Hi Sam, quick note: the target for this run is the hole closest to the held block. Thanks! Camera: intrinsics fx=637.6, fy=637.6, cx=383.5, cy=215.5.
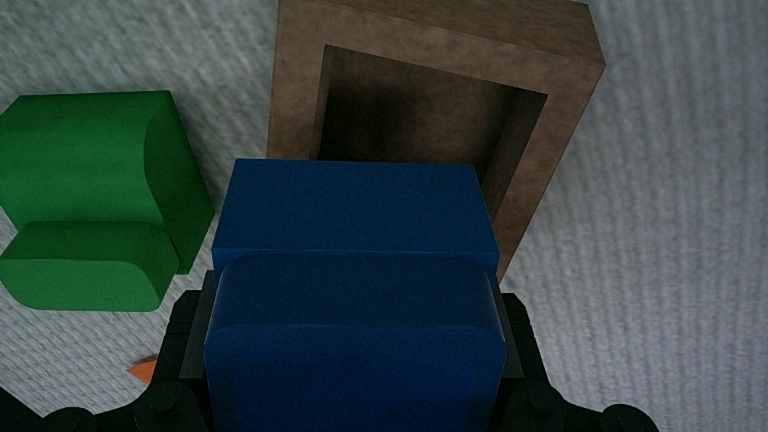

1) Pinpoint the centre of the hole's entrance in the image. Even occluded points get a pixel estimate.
[412, 158]

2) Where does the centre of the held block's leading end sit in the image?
[352, 253]

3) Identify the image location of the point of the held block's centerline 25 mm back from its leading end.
[352, 314]

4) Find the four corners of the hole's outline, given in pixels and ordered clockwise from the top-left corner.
[324, 43], [548, 94], [482, 248], [301, 210]

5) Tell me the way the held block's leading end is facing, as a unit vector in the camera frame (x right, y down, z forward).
[-0.05, -0.59, 0.81]

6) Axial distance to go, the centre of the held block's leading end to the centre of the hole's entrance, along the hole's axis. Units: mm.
32 mm

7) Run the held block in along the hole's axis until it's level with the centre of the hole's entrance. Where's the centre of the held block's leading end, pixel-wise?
[366, 183]

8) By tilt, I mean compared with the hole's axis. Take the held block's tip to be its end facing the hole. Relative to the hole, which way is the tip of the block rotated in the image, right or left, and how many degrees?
Left, 8 degrees

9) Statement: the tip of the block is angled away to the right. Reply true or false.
false

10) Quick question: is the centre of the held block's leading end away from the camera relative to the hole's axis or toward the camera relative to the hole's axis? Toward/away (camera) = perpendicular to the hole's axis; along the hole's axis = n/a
Away

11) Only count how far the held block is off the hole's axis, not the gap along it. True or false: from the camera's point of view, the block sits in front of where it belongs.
False

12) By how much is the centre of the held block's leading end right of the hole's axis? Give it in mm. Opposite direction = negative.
-13

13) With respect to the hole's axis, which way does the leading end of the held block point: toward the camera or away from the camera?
Away

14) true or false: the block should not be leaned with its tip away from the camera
true

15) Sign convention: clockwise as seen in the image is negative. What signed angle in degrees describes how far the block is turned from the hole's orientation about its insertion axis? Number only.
8

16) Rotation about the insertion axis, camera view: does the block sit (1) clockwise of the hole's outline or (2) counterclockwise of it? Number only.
2

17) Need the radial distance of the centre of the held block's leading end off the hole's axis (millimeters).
19
